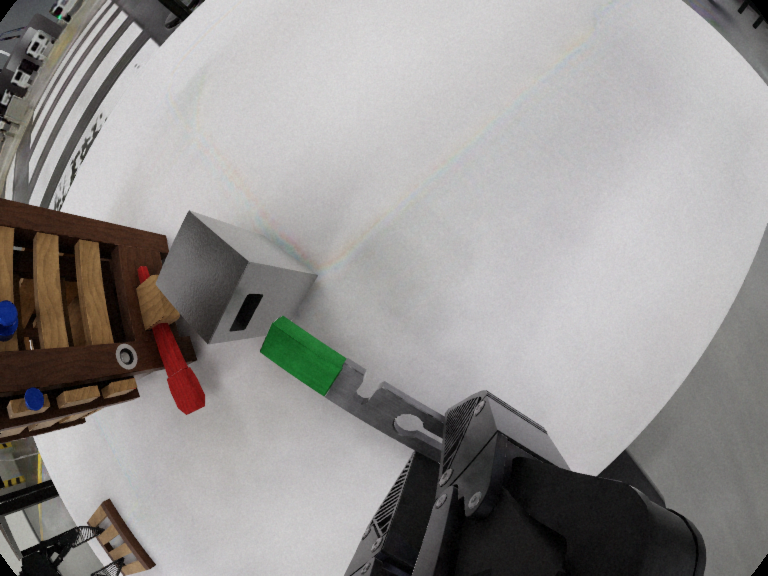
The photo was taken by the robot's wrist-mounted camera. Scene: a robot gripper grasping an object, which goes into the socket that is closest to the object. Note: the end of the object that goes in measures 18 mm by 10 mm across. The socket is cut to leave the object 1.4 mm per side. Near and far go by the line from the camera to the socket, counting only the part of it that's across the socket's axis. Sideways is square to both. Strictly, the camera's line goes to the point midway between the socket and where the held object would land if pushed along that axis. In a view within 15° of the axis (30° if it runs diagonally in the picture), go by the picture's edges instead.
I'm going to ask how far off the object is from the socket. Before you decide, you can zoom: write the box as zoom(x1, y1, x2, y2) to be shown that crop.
zoom(200, 230, 410, 440)
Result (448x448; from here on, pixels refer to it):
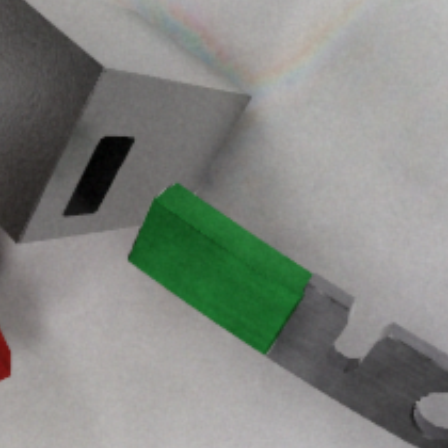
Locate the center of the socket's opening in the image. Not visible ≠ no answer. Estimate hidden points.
(98, 176)
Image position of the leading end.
(150, 220)
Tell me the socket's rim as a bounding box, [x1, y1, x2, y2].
[60, 135, 136, 217]
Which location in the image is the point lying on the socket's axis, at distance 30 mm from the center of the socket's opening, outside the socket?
(198, 263)
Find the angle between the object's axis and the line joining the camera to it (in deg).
76°
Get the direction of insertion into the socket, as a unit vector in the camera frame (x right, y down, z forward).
[-0.81, -0.55, 0.21]
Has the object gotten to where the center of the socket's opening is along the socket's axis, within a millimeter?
No
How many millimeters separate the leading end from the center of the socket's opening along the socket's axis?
16.2 mm
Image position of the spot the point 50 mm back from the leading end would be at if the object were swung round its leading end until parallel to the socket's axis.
(343, 374)
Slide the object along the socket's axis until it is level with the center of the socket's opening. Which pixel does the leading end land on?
(98, 175)
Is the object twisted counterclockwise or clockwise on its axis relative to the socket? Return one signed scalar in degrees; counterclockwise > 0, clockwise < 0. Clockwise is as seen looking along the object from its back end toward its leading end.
15
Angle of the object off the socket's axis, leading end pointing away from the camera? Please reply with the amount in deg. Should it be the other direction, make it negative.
-9
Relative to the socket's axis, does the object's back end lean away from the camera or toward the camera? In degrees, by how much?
Away, 9°
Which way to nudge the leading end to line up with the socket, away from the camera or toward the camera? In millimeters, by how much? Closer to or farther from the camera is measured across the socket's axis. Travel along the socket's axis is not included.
Away, 0.4 mm
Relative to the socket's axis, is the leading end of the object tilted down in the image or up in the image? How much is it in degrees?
Down, 5°
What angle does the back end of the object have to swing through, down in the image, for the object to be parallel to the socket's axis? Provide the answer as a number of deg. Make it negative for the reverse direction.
5
